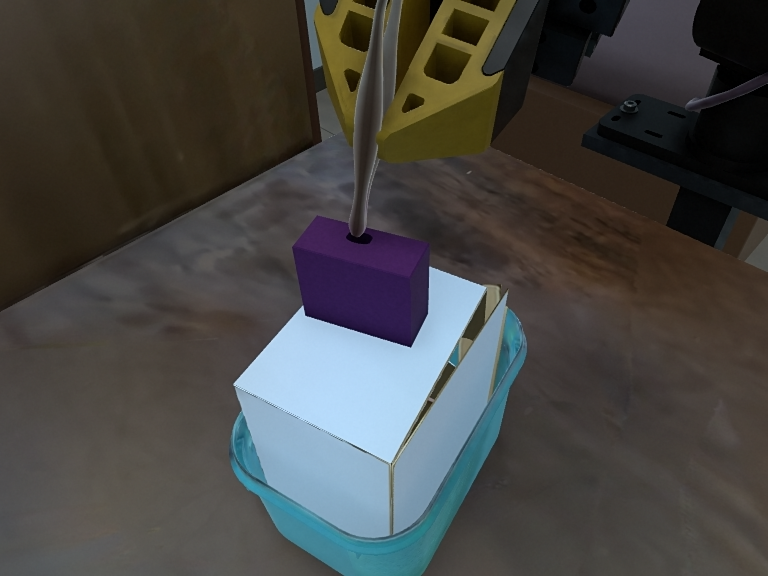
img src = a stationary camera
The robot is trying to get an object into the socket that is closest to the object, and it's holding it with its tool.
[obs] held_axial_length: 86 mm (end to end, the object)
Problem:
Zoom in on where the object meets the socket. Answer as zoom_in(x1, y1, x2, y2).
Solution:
zoom_in(300, 170, 400, 270)
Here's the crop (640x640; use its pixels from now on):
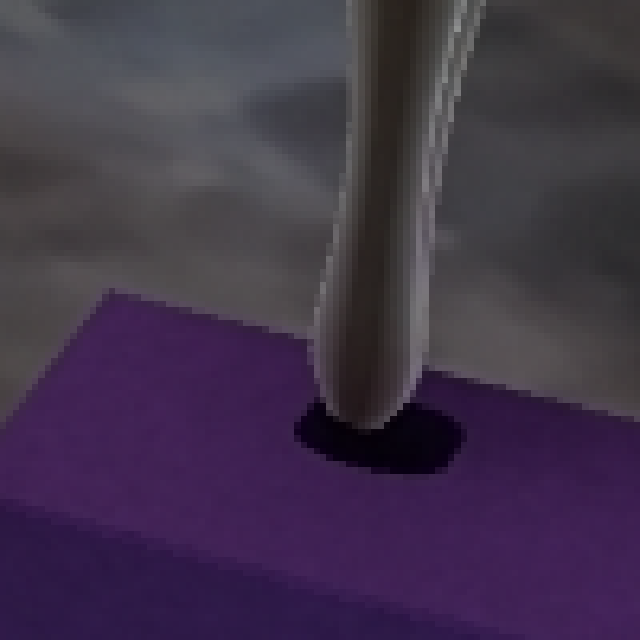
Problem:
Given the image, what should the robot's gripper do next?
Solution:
Swing the object's top 9.7° left and 4.7° away from the camera, pivoting on its leading end. Shift the object 1.4 mm away from the camera. Then slide it straight in.
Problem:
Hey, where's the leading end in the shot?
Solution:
(358, 412)
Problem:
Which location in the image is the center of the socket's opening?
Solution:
(380, 433)
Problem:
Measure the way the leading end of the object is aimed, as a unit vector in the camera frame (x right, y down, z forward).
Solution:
[-0.14, 0.65, 0.75]
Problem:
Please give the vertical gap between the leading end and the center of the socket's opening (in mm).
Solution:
2.8
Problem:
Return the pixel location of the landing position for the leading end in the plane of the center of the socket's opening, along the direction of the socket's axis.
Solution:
(361, 450)
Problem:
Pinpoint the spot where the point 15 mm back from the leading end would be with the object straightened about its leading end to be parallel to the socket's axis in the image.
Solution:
(338, 195)
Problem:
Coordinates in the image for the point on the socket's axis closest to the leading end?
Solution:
(376, 395)
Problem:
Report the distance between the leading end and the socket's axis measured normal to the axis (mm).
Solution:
1.8
